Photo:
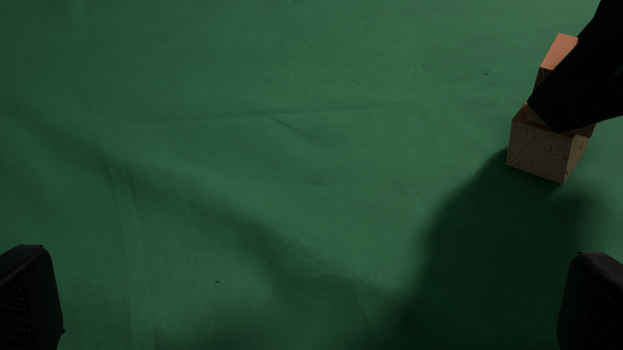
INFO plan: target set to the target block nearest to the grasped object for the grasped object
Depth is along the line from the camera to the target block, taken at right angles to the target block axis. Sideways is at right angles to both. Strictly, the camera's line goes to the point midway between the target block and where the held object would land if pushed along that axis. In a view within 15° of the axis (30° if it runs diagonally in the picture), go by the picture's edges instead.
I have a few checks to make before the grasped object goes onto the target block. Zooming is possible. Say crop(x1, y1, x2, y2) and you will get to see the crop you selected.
crop(413, 30, 623, 240)
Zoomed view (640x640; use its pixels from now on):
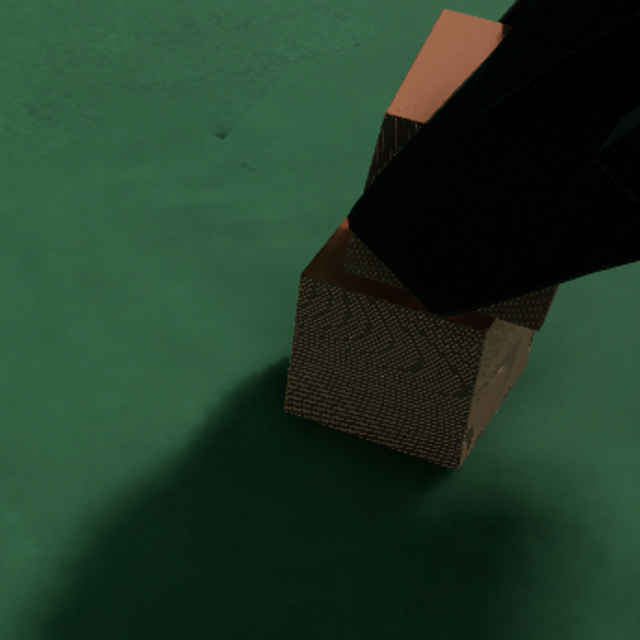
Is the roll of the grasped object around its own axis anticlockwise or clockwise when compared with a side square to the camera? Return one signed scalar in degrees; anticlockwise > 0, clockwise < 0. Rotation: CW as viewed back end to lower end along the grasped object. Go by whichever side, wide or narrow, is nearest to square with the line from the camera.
-4
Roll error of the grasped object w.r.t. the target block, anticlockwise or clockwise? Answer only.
Anticlockwise
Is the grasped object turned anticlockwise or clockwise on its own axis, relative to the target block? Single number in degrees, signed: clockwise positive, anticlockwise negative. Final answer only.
-7
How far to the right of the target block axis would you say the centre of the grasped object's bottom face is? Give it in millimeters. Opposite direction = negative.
5.0
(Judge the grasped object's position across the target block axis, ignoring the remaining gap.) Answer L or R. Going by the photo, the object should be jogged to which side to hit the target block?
L
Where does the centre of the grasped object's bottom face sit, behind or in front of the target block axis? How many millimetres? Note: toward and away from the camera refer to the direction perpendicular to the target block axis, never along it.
3.8 mm in front
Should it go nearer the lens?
No
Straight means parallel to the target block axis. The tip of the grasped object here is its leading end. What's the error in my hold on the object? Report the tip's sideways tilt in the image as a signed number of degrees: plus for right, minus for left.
-6°
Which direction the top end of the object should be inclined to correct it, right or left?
It should be inclined to the left.
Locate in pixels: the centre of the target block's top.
[429, 249]
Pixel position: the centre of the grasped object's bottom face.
[465, 244]
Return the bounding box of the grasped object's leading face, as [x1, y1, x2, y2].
[340, 163, 587, 332]
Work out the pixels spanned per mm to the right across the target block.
6.7
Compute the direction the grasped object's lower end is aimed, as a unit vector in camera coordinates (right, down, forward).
[0.04, 0.70, 0.71]
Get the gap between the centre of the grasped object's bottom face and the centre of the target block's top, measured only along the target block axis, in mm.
4.6
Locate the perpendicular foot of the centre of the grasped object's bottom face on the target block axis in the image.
[433, 225]
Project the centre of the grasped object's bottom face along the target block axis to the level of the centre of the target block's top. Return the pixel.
[460, 267]
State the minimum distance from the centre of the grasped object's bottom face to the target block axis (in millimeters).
6.3
